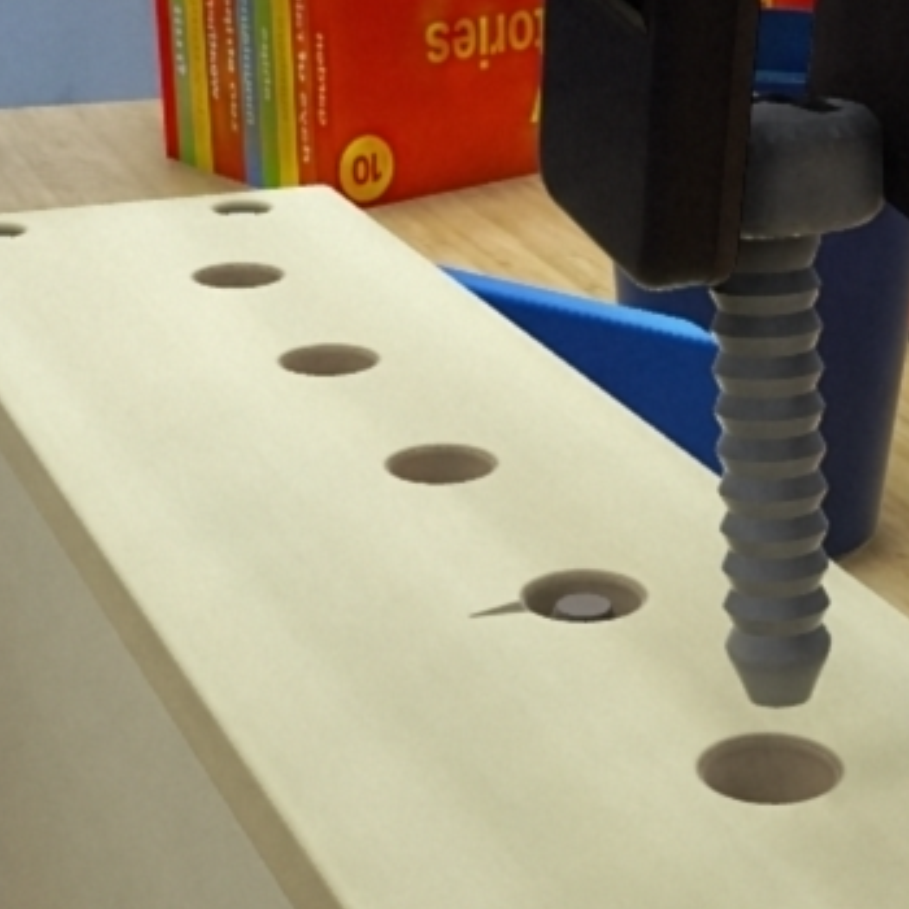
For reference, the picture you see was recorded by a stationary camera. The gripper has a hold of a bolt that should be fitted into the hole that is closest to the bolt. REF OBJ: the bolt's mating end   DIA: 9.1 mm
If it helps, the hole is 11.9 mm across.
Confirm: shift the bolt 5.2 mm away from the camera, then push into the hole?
No. Tilt the bolt's top 4° right and 6° towards the camera, pivoting on its lower end. Then make that move, and guide it straight in.
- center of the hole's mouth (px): (770, 766)
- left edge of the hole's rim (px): (701, 764)
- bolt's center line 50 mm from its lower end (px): (757, 106)
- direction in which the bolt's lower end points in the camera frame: [0.02, 0.96, 0.29]
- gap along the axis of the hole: 9.8 mm
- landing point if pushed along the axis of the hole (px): (776, 796)
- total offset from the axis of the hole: 5.2 mm
